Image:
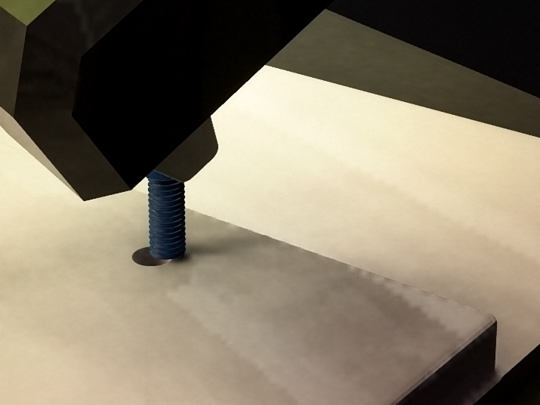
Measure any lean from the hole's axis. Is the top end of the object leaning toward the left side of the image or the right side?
Right side
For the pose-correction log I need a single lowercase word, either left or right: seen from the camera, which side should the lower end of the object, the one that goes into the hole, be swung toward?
right
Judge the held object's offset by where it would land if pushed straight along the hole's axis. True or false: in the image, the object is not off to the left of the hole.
True
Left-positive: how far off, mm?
-3 mm
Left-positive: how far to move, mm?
3 mm
